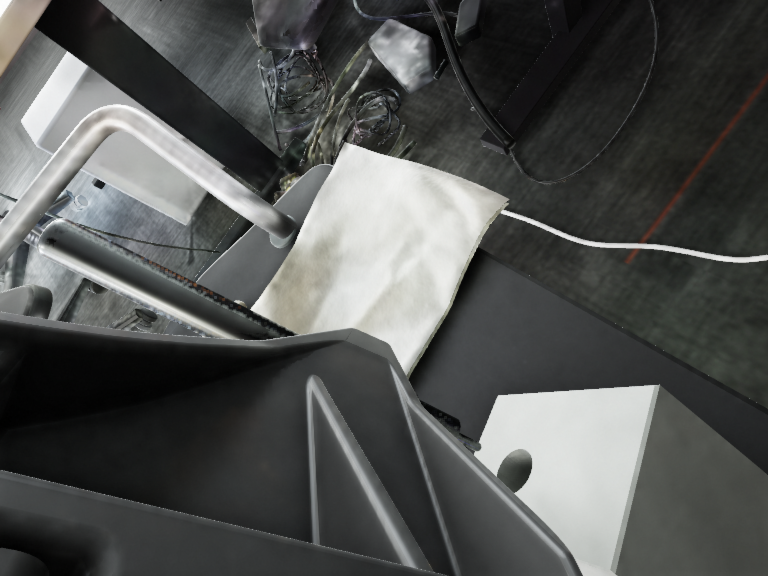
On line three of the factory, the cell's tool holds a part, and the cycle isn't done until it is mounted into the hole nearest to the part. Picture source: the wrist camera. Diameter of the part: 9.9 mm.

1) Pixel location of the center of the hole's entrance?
(513, 471)

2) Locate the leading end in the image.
(480, 448)

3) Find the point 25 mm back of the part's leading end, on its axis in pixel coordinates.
(396, 406)

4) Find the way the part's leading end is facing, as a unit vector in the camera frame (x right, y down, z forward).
[0.85, 0.48, 0.24]

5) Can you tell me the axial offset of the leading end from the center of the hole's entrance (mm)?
12.6

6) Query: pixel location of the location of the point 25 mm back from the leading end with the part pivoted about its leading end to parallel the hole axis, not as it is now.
(403, 394)

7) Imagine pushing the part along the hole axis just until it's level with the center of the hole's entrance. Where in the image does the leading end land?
(516, 473)

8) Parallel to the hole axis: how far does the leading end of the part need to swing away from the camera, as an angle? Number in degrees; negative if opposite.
0

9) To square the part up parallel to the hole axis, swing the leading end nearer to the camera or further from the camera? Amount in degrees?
0°

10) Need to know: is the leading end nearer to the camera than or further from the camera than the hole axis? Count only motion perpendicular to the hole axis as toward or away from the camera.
nearer

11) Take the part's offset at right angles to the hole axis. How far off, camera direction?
1.6 mm too close to the camera.

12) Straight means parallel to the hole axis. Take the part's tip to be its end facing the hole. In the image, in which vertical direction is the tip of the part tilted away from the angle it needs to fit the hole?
Up

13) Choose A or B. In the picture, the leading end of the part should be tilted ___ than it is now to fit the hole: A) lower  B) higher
A
